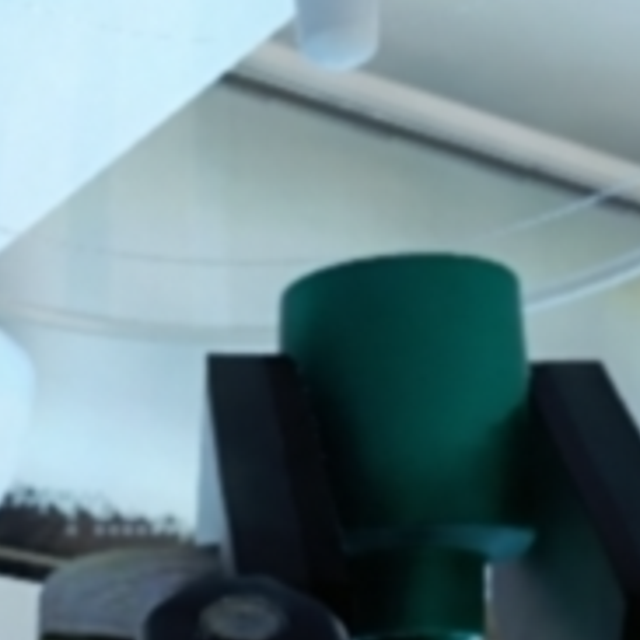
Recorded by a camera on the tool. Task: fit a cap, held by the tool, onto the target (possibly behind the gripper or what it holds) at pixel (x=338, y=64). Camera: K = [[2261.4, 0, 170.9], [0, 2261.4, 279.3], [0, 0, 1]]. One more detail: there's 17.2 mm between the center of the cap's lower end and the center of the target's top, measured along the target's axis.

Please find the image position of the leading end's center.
(398, 285)
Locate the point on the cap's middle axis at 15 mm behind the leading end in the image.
(405, 478)
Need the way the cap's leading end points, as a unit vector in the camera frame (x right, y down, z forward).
[-0.01, -0.95, 0.32]
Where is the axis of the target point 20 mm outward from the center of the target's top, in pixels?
(349, 296)
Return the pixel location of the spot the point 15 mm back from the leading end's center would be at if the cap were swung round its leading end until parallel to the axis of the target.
(408, 470)
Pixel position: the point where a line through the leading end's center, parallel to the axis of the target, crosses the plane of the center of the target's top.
(386, 89)
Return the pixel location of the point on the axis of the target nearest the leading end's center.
(347, 262)
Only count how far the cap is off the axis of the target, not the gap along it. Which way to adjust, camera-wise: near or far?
Near.
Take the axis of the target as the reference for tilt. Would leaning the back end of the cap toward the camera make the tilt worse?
No
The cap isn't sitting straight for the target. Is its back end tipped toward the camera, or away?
Away
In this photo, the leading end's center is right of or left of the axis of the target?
right
